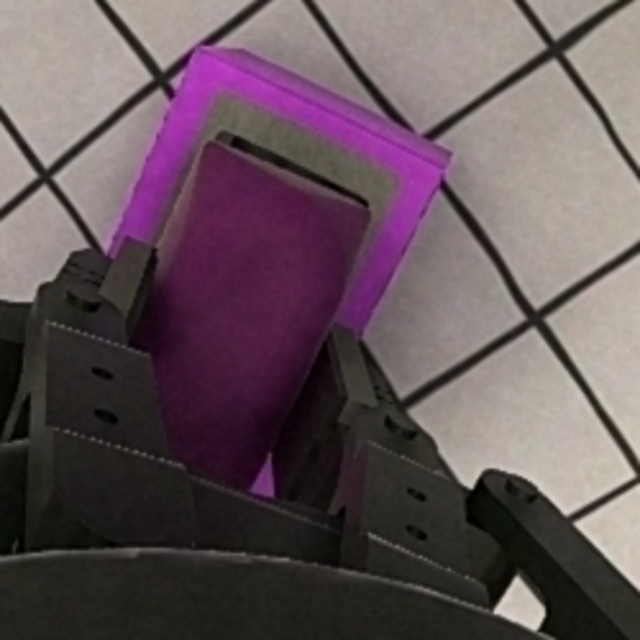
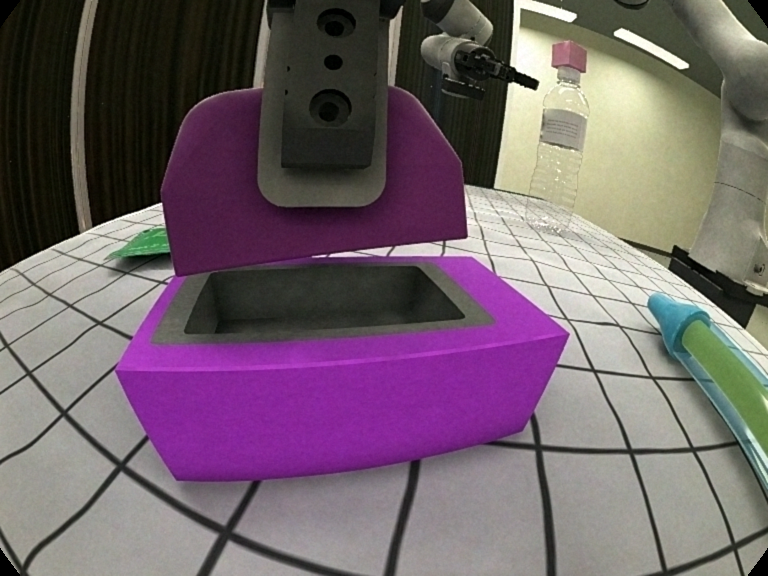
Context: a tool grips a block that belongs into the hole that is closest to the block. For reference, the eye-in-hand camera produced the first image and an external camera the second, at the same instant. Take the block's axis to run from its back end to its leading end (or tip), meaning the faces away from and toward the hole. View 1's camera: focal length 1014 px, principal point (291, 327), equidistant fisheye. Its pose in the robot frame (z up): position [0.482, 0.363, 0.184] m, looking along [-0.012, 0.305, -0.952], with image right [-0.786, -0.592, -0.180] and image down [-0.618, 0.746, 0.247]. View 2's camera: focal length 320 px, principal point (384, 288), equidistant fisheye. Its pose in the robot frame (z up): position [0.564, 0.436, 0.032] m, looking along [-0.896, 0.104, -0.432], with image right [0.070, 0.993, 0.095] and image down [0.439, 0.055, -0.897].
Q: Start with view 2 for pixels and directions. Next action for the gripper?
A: Tilt the block's back end 7.9° to the right and 13.4° toward the viewer, pivoting on its leading end. Shift the block 1 mm to the right. Then slide it straight in.
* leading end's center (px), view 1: (215, 321)
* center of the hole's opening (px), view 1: (227, 310)
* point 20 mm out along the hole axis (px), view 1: (201, 336)
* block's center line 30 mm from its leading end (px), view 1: (218, 368)
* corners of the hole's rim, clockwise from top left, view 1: (220, 126), (375, 202), (235, 480), (97, 407)
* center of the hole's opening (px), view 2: (323, 292)
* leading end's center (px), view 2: (320, 247)
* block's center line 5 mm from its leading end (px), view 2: (318, 227)
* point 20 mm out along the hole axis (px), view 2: (325, 214)
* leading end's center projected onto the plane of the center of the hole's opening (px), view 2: (319, 292)
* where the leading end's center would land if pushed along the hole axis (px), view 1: (230, 307)
